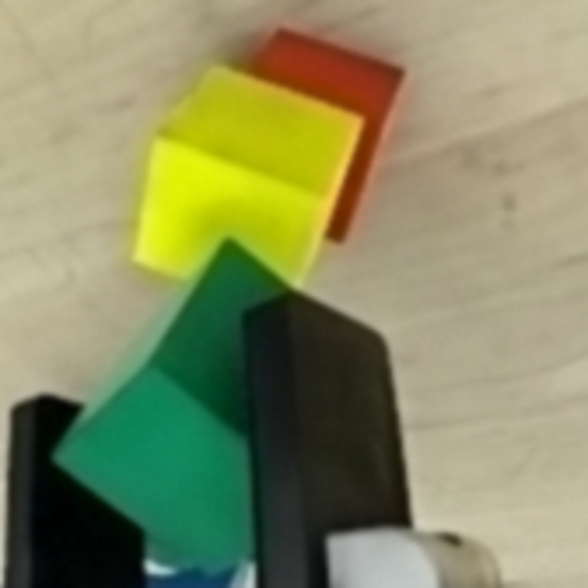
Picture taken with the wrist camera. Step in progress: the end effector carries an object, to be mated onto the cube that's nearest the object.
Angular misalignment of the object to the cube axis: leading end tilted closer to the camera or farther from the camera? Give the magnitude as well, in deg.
Farther, 4°
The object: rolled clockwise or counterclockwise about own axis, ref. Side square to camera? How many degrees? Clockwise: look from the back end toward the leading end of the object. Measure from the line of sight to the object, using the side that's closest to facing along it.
Clockwise, 17°
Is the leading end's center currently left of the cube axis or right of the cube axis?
Right
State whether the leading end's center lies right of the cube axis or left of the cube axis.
Right
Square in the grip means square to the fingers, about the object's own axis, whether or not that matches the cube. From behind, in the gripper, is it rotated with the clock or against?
against
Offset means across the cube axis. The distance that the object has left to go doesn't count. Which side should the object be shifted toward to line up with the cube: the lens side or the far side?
the lens side
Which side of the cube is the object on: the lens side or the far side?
the far side
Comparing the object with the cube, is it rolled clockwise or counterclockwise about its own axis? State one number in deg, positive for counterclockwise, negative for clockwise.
-22
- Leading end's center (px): [251, 347]
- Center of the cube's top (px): [221, 233]
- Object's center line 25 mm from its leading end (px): [193, 463]
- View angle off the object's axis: 44°
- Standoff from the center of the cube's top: 18 mm
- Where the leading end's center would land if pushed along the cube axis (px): [285, 278]
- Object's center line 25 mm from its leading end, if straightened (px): [189, 469]
